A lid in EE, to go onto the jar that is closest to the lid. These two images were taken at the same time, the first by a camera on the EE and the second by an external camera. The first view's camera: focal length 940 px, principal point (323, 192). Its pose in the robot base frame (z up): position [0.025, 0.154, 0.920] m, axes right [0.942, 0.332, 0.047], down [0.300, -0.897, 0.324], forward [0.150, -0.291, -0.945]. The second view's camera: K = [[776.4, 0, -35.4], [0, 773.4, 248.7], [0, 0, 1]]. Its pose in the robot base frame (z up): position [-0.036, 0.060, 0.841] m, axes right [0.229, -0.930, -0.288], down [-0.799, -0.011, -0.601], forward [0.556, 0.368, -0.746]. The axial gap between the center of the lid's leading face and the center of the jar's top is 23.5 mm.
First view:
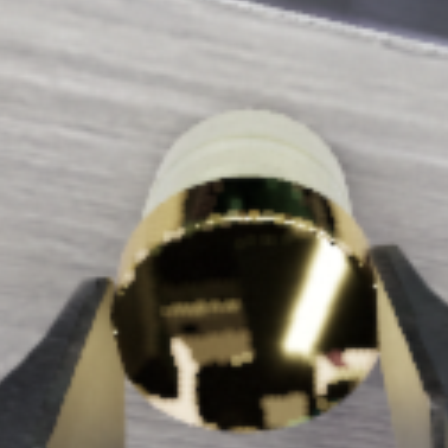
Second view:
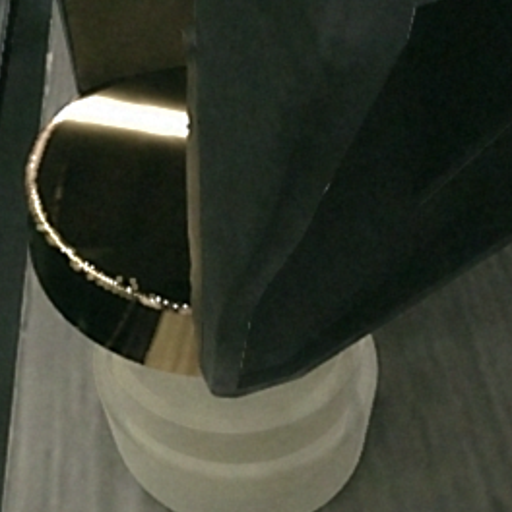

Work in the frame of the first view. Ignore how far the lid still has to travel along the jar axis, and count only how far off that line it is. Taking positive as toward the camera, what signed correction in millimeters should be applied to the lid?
-3.6 mm

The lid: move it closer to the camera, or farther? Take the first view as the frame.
Farther

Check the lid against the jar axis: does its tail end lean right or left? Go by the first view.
Right

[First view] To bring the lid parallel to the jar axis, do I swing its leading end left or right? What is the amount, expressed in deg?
Right, 3 degrees

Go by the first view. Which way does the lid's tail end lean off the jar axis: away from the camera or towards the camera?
Away

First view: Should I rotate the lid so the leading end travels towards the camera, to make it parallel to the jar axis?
No

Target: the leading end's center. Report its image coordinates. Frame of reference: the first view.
(248, 287)

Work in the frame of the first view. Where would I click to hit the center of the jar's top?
(246, 259)

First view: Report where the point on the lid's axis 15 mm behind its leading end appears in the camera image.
(249, 331)

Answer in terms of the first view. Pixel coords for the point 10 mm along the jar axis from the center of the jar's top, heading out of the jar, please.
(245, 276)

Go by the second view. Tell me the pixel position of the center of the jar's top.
(224, 314)

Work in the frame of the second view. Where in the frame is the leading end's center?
(194, 237)

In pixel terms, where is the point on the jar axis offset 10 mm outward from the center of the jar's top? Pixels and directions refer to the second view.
(221, 283)

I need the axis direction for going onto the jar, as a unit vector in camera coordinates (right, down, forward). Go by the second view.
[0.29, 0.60, 0.75]

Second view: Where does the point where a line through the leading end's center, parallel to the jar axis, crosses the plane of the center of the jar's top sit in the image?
(203, 313)

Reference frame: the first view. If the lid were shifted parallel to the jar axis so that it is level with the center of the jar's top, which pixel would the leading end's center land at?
(251, 246)
